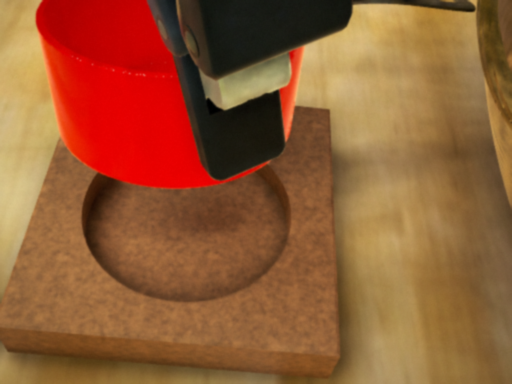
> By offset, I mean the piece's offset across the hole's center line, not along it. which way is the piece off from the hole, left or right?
left

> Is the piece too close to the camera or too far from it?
Too far

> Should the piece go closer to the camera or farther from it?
Closer

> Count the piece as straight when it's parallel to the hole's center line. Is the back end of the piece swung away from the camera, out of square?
Yes

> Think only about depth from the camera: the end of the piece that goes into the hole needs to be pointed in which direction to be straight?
Away from the camera

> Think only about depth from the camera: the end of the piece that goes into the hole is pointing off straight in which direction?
Toward the camera
